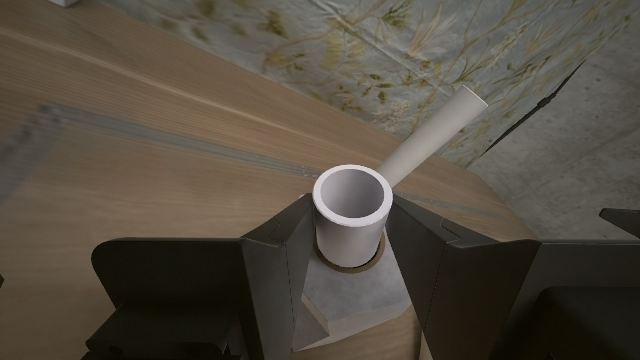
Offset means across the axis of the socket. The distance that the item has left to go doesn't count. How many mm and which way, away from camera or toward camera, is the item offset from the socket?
5.7 mm toward the camera.
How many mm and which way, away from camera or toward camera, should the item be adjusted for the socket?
5.7 mm away from the camera.
